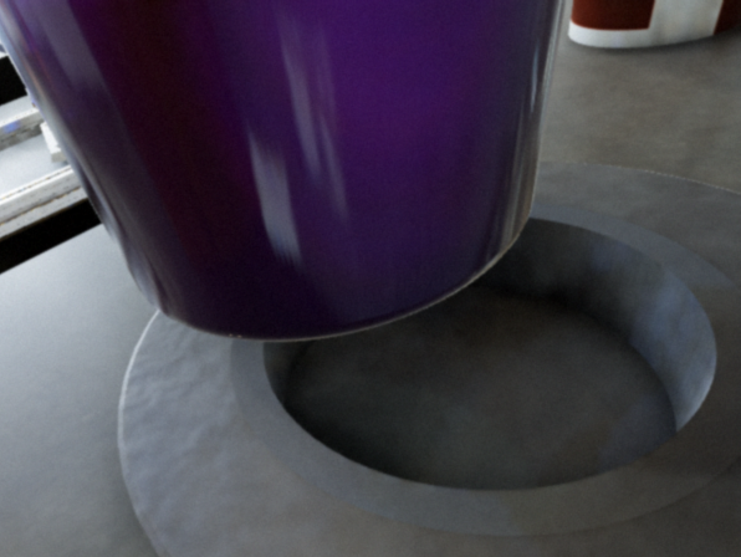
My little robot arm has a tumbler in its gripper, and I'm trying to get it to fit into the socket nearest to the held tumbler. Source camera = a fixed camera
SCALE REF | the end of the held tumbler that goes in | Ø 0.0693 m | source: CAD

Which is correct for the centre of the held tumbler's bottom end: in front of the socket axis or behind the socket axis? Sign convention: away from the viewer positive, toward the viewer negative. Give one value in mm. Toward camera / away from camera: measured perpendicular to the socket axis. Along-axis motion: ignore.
5.9

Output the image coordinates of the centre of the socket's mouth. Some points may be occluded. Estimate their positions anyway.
(459, 316)

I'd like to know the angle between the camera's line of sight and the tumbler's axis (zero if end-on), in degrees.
61°

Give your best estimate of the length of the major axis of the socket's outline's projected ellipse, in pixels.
453 px

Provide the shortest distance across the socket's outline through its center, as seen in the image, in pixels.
273 px

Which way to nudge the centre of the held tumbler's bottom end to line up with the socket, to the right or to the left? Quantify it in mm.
right, 23.2 mm

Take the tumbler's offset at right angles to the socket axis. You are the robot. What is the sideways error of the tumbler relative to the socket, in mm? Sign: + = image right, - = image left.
-23.2 mm

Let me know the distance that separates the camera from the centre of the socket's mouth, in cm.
10.3 cm

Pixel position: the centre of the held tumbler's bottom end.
(319, 221)

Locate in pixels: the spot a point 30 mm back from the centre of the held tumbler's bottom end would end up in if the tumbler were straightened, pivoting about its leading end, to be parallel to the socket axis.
(287, 32)

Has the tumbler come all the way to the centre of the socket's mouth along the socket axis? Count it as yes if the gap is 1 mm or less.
no

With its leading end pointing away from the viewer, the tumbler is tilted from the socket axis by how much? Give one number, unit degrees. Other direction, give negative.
1

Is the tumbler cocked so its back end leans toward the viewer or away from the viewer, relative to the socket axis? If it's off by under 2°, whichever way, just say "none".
none

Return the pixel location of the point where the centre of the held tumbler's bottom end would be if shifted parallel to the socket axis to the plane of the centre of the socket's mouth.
(334, 308)

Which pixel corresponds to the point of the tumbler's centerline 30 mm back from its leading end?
(283, 33)

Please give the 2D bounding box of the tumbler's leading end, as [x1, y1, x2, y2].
[144, 140, 525, 348]

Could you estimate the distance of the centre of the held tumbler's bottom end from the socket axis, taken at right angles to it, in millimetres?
24.0 mm
